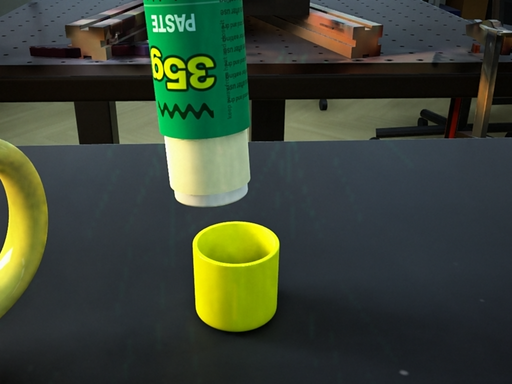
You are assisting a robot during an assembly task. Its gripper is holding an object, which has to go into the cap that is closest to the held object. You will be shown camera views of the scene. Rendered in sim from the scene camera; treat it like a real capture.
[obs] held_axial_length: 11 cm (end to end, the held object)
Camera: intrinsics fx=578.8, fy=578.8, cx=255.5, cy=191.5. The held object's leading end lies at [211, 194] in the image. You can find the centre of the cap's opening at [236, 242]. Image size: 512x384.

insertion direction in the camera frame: [-0.01, 0.90, 0.44]
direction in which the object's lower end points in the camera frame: [0.06, 0.93, 0.36]
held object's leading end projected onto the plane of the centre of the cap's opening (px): [212, 241]
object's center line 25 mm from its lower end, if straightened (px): [210, 124]

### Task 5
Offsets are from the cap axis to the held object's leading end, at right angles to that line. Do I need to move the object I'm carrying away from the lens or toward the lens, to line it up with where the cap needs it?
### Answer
I need to move it toward the lens.

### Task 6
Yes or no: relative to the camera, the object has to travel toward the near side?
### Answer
Yes

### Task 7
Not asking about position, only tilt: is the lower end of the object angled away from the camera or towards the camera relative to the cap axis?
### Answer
towards

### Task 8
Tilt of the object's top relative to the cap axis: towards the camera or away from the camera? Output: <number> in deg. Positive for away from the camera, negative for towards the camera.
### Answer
6

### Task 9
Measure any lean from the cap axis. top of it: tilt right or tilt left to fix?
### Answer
right

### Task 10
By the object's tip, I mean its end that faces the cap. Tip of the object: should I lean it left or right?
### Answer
Left.
